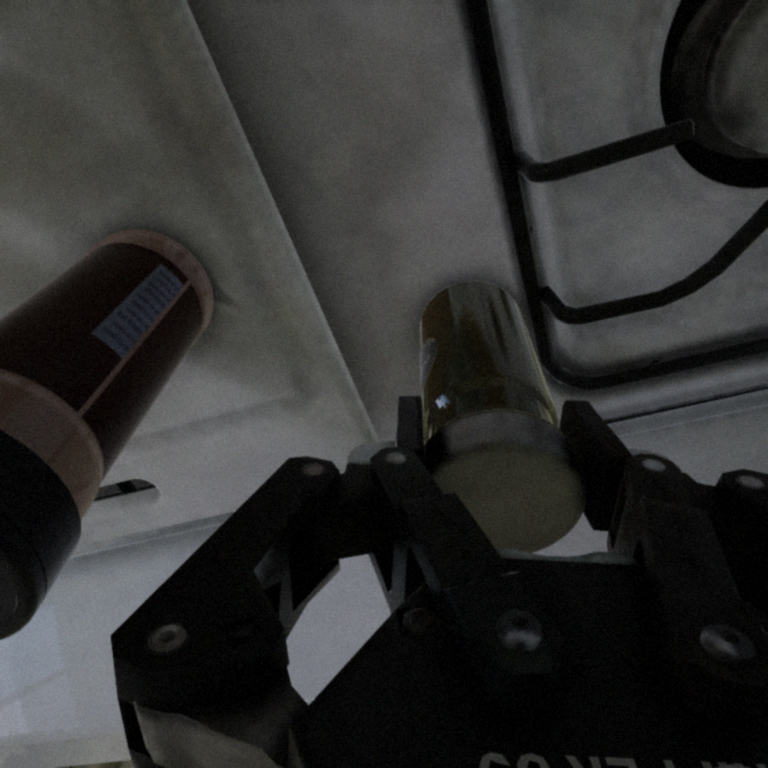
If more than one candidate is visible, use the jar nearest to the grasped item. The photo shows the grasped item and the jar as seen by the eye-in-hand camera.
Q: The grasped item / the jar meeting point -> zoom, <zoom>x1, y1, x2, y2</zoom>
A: <zoom>350, 250, 650, 550</zoom>
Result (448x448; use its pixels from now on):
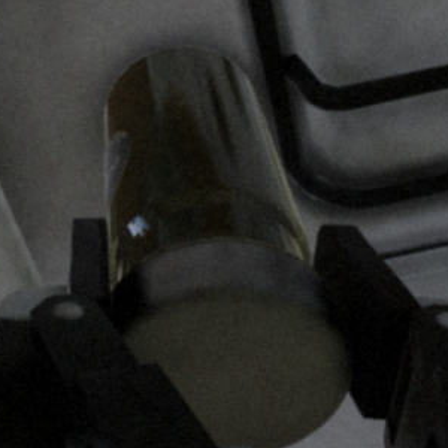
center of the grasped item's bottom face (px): [216, 330]
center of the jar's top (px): [215, 308]
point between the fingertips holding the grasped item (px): [205, 259]
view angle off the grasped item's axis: 43°
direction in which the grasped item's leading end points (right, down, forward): [0.06, -0.56, 0.83]
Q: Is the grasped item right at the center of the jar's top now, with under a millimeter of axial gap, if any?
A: no
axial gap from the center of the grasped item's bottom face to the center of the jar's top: 0.0111 m
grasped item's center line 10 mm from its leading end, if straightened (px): [223, 368]
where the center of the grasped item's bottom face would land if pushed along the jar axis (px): [210, 292]
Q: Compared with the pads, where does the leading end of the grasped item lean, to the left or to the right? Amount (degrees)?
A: 2° right
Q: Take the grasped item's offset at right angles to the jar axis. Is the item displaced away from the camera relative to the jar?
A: No
